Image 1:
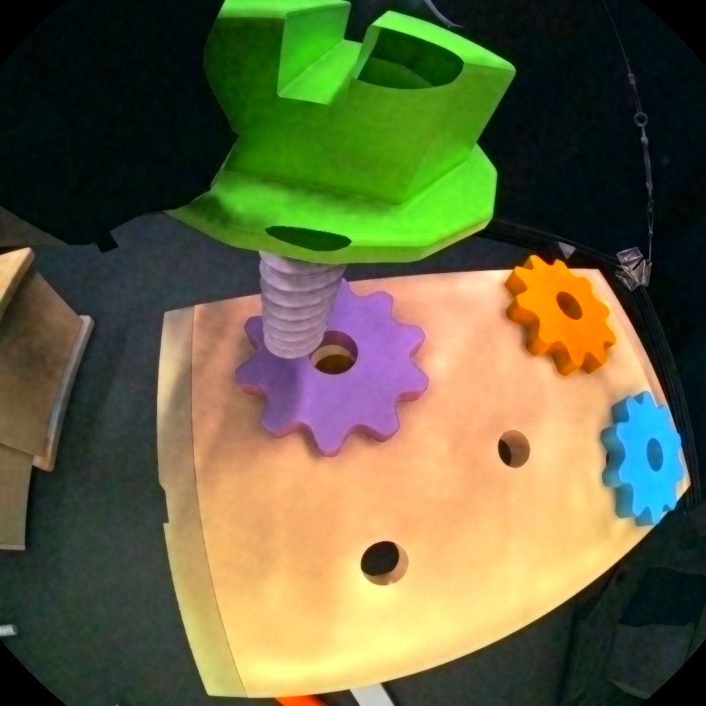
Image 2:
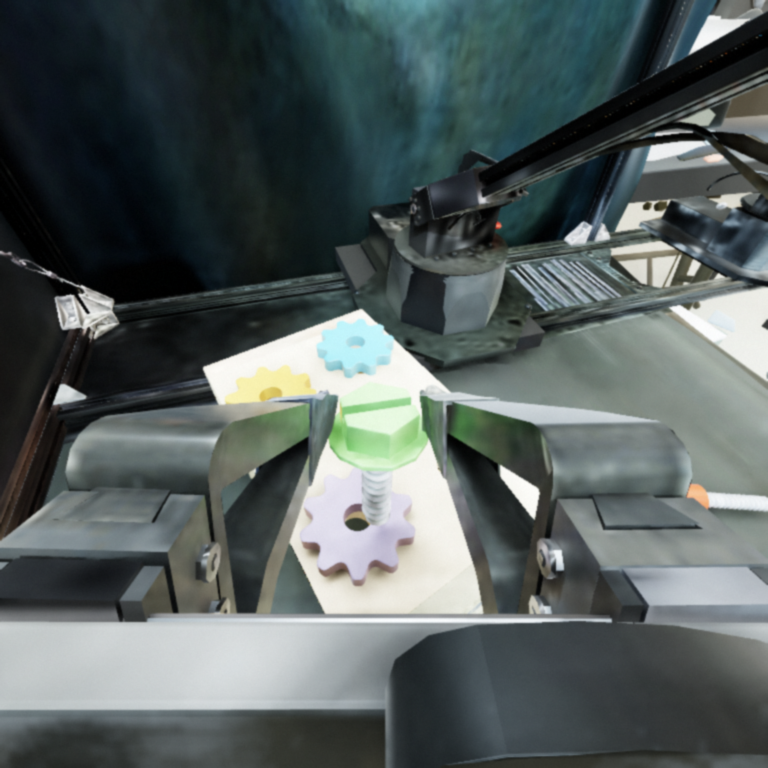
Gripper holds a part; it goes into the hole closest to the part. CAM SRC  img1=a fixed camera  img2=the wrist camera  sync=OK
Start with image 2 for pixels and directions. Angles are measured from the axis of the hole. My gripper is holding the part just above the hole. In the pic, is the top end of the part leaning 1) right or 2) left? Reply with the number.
1
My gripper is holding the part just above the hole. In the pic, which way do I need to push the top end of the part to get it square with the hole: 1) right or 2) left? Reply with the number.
2
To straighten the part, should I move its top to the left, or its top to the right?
Top to the left
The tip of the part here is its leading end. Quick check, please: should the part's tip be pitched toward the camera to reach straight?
No
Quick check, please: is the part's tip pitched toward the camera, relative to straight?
Yes
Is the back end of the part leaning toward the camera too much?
No
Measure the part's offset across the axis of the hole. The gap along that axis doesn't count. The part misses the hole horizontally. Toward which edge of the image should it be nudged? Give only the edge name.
left
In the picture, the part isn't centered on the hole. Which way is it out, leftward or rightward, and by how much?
Rightward, 8.6 mm
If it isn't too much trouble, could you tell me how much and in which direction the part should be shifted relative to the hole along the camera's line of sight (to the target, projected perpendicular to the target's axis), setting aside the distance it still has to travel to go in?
7.3 mm away from the camera
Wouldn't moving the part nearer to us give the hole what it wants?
No
